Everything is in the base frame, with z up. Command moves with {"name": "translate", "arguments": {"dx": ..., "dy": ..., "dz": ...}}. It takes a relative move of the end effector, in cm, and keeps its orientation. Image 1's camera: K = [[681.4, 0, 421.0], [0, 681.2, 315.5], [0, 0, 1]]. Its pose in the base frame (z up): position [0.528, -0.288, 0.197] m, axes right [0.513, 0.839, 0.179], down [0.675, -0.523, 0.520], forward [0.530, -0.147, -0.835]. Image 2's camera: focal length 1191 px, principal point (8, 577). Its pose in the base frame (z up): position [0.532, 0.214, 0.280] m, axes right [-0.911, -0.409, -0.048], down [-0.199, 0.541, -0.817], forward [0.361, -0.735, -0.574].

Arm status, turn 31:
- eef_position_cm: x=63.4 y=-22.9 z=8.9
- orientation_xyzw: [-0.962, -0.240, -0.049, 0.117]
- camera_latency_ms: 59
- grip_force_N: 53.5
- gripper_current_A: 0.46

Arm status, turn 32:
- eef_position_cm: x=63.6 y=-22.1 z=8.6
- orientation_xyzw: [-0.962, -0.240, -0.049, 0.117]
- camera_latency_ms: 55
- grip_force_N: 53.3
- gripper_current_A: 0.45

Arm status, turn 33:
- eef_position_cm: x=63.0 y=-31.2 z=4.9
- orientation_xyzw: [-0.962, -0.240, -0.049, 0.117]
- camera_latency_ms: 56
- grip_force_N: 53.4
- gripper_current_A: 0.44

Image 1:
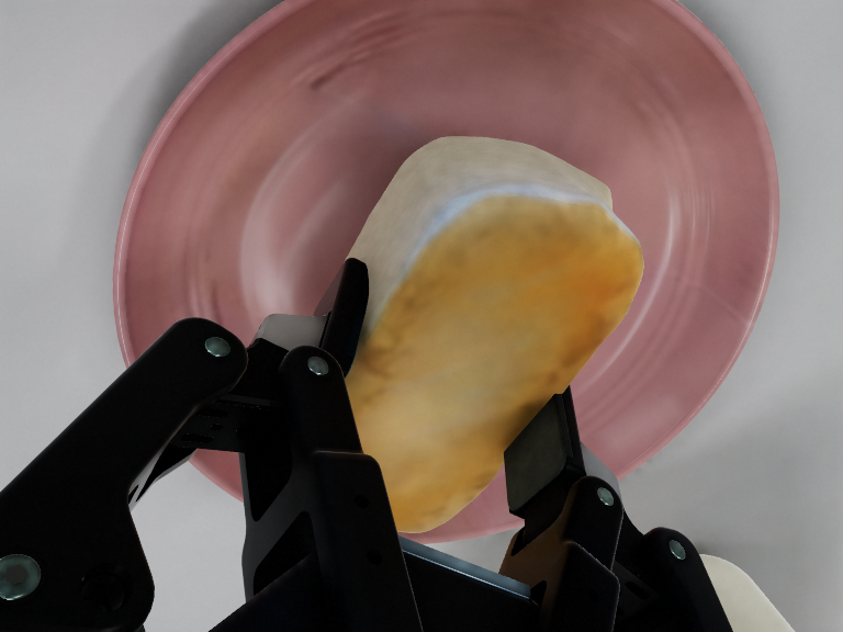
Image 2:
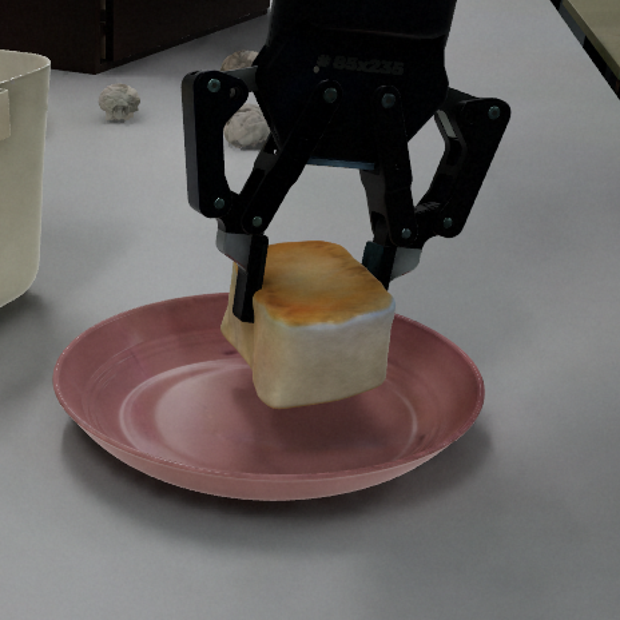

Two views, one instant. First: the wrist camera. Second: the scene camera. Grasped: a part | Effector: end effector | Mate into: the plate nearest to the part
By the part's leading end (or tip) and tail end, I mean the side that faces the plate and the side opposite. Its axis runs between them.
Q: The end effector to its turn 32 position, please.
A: {"name": "translate", "arguments": {"dx": 0.6, "dy": 9.1, "dz": 3.7}}
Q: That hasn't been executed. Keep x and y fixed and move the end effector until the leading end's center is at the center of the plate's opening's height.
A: {"name": "translate", "arguments": {"dx": 0.0, "dy": 0.0, "dz": -0.7}}
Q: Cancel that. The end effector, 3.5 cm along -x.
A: {"name": "translate", "arguments": {"dx": -3.5, "dy": 0.0, "dz": 0.0}}
